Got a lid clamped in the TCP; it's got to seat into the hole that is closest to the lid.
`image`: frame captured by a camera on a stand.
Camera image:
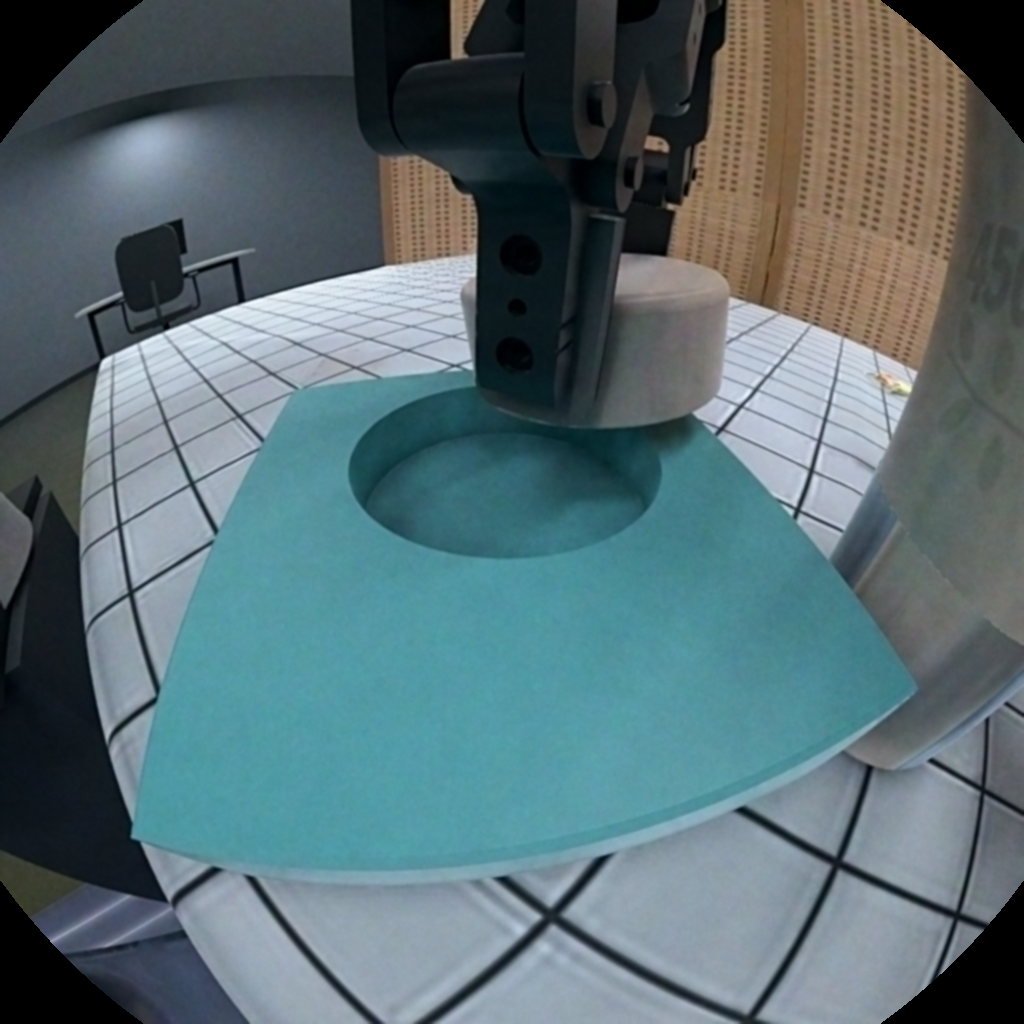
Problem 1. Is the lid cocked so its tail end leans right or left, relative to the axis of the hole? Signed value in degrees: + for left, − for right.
8

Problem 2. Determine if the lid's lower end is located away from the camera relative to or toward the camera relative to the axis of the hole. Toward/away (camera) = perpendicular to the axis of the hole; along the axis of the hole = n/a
away

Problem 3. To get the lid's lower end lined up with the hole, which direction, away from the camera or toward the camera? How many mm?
toward, 28 mm

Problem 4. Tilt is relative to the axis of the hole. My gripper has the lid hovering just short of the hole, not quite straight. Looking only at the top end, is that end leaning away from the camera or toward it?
Toward the camera.

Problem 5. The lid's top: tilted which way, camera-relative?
Toward the camera.

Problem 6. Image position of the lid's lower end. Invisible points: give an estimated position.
[598, 368]

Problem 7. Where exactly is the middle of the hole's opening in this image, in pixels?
[505, 445]

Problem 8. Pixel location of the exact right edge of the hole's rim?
[659, 459]

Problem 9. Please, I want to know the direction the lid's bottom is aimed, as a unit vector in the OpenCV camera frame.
[0.13, 0.75, 0.65]

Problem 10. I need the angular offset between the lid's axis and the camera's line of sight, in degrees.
67°

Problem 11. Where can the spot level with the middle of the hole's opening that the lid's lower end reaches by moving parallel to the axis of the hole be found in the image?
[594, 398]
